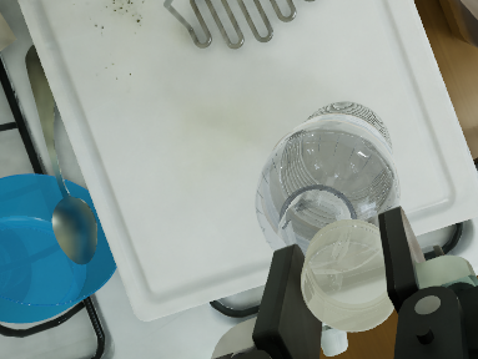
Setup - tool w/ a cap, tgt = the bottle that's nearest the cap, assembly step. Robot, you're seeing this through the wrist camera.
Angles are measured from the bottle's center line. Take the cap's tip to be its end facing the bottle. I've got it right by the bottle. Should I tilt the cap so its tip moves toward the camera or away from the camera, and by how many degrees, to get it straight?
Tip away from the camera, 4°
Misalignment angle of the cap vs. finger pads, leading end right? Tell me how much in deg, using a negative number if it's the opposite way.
0
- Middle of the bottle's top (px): (314, 234)
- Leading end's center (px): (352, 264)
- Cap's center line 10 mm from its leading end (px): (350, 281)
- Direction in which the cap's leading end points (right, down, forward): [0.12, -0.12, 0.99]
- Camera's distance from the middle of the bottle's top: 16.9 cm
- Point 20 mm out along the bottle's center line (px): (305, 257)
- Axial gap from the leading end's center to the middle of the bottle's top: 20 mm
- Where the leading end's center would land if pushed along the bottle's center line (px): (354, 239)
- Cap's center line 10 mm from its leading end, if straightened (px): (350, 279)
